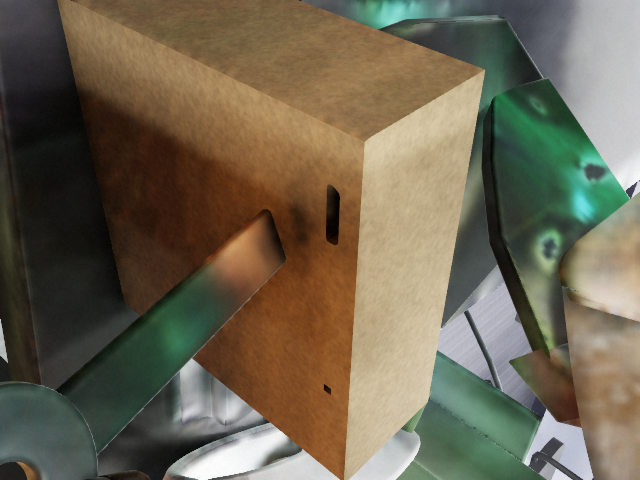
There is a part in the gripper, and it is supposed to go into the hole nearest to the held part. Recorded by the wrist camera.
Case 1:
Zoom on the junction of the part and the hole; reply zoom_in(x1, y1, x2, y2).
zoom_in(20, 40, 400, 420)
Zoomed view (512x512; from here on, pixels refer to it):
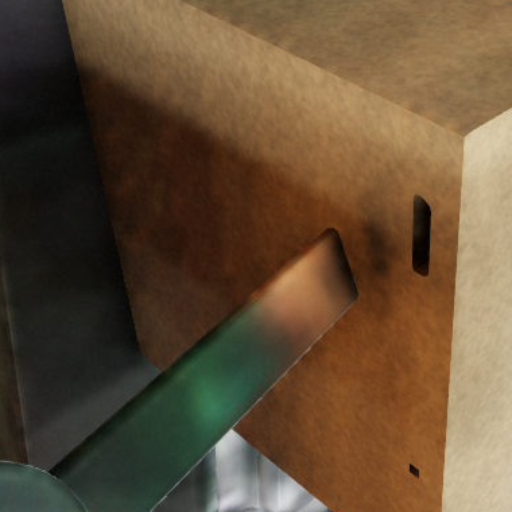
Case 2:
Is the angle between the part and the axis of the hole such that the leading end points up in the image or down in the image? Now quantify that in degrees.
up, 9°
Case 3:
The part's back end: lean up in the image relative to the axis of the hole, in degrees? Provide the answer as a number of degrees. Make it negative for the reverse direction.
-9
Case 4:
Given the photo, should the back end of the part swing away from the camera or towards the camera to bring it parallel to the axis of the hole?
away
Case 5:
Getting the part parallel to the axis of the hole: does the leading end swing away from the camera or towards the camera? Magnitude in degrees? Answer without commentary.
towards, 12°
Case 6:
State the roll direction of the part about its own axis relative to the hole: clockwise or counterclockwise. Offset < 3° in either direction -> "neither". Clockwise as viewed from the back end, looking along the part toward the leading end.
counterclockwise
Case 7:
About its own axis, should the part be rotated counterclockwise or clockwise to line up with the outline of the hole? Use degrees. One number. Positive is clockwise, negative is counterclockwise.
22
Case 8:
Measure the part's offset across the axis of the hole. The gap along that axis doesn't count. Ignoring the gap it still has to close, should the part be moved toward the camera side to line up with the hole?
Yes
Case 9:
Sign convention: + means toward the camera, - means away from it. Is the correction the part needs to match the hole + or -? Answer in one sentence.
The correction is +.
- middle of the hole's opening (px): (421, 237)
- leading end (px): (347, 261)
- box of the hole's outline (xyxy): [412, 195, 430, 276]
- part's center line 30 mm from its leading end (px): (140, 464)
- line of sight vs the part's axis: 46°
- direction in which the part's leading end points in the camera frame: [0.47, -0.51, 0.72]
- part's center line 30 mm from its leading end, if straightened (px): (75, 434)
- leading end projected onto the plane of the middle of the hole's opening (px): (366, 248)
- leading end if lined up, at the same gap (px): (401, 250)
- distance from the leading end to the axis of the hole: 9 mm
